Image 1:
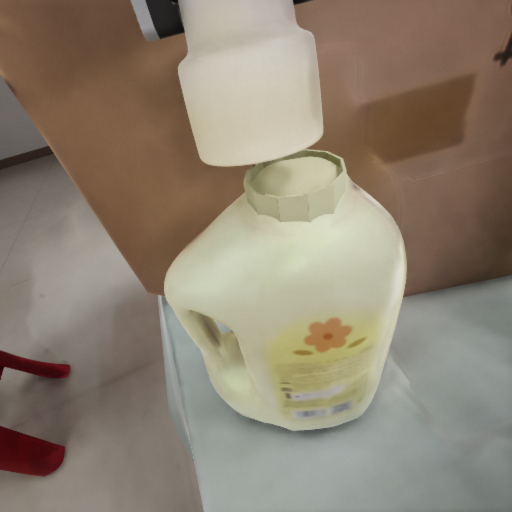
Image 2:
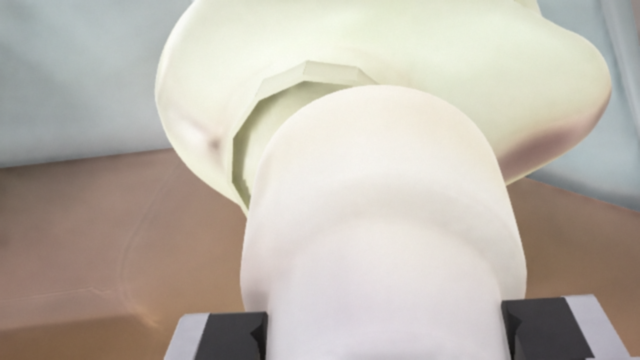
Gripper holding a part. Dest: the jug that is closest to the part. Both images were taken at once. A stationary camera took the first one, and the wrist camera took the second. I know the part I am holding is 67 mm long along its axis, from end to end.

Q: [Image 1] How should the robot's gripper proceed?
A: Tilt the part's rear end 6 degrees toward the viewer, pivoting on its leading end. Move the part 14.0 mm to the right. Then push it straight on.
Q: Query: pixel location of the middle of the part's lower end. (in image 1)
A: (260, 145)
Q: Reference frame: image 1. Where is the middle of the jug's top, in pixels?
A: (293, 170)
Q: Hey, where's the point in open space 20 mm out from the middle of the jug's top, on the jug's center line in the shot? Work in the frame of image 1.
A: (289, 129)
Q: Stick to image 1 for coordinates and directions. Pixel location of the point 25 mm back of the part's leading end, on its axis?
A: (249, 83)
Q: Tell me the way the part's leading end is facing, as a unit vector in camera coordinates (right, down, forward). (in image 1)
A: [0.19, 0.80, 0.57]
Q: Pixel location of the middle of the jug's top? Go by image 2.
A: (321, 169)
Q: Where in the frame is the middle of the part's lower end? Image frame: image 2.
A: (375, 194)
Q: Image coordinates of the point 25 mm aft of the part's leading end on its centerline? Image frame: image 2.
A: (379, 260)
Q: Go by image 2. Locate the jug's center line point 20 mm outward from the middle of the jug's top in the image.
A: (316, 204)
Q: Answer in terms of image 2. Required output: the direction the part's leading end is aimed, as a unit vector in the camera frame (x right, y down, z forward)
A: [0.04, -0.52, 0.85]
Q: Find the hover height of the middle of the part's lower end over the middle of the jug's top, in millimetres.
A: 15.6
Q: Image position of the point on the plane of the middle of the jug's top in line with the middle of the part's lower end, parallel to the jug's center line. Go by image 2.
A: (374, 168)
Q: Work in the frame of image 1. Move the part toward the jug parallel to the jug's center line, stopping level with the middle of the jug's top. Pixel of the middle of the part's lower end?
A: (265, 175)
